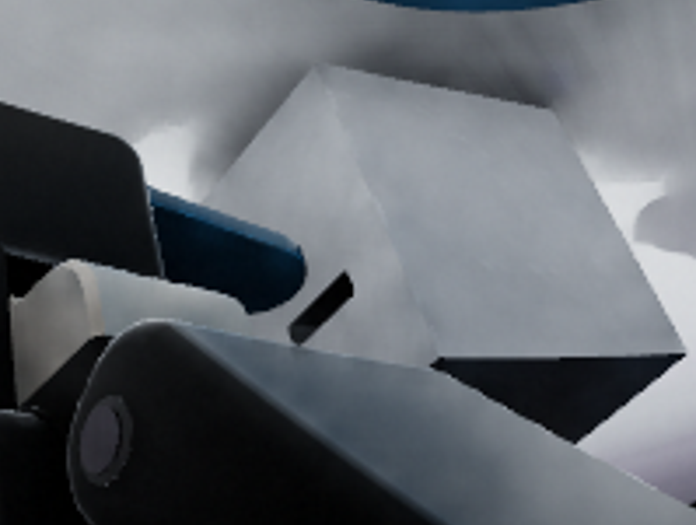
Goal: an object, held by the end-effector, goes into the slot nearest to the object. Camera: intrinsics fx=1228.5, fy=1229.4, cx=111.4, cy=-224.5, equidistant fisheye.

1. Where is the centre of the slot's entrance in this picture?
(320, 310)

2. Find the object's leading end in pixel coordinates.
(294, 288)

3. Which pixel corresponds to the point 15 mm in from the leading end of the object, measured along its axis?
(191, 253)

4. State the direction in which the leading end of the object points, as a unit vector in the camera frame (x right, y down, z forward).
[0.85, 0.45, 0.28]

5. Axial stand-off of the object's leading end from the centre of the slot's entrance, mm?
9.8 mm

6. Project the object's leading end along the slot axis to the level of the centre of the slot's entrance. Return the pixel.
(357, 293)

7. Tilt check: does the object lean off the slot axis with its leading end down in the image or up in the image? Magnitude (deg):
down, 11°

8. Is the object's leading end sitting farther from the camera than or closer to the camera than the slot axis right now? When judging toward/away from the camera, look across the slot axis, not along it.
closer

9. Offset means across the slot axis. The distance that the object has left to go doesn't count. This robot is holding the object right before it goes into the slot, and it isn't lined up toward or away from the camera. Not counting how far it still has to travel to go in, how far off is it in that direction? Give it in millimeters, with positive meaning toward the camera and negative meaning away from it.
+6.9 mm
